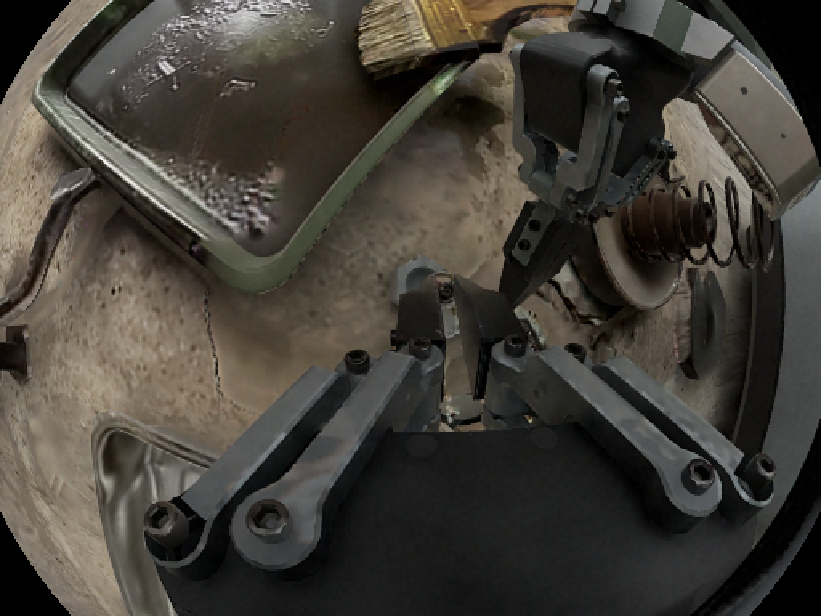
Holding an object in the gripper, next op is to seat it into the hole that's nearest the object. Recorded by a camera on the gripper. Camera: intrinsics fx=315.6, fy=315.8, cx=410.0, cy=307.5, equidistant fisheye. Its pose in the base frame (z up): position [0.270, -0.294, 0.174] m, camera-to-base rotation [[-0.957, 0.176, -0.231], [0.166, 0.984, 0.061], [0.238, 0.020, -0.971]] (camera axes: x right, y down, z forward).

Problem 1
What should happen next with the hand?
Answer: Tilt the object's rear end 17 deg up in the image and 13 deg farther from the camera, pivoting on its leading end. Move the object 2 mm up in the image. Then guide it straight in.
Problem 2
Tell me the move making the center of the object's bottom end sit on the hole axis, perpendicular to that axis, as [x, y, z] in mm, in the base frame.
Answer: [1.4, -2.3, 0.0]
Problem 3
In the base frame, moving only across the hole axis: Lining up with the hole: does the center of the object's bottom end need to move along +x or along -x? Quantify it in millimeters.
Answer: +x, 1 mm
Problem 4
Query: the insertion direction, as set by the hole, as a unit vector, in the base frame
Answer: [0.00, 0.00, -1.00]
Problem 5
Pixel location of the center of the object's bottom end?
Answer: [441, 287]
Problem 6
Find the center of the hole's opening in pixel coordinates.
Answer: [423, 284]
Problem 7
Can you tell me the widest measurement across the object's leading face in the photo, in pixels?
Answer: 33 px
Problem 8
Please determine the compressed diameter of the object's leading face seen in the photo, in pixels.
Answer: 31 px
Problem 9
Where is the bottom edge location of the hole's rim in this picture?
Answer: [425, 303]
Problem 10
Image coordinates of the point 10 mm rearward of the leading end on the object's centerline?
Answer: [444, 294]
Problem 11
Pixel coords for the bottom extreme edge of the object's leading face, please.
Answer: [442, 302]
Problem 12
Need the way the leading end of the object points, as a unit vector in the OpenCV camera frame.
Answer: [-0.06, -0.35, 0.94]
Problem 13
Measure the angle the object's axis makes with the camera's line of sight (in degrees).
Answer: 19 deg
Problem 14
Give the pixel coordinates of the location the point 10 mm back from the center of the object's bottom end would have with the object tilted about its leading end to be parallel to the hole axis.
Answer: [449, 286]
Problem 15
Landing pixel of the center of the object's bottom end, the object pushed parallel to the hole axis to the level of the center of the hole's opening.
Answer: [426, 289]
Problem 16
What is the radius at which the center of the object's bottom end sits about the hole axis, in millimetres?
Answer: 3 mm
